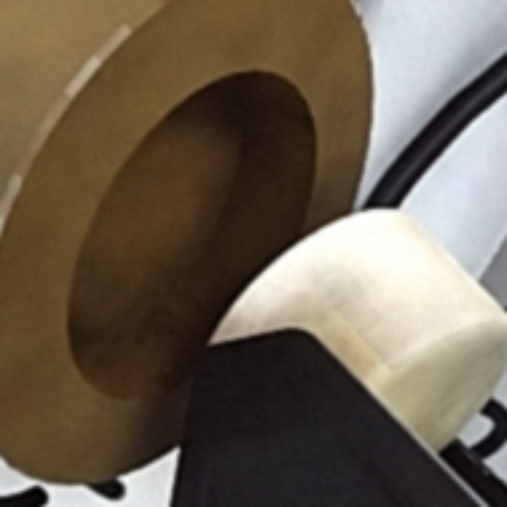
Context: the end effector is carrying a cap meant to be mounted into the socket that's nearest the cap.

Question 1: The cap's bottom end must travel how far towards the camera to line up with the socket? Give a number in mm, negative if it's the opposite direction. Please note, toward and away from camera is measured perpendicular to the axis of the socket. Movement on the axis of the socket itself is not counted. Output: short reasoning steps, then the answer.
Leading end at (311, 315), socket at (202, 243)
Gap along the axis ≈ 5.4 mm
Pushed straight in, it lands at (273, 291)
Its miss has a component of 85.4 px further from the camera
Scale that way ≈ 4.75 px/mm
Offset = 85.4 / 4.75 = 18.0 mm
Answer: 18.0

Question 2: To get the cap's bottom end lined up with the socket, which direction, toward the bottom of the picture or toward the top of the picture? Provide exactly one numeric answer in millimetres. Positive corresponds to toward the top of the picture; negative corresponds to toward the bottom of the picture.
0.5

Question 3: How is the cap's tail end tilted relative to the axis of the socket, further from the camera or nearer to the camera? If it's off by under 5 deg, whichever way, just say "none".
none

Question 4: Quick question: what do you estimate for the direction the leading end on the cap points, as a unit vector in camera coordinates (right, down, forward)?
[-0.59, -0.69, 0.41]

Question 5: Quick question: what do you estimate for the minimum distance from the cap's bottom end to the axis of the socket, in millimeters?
18.0
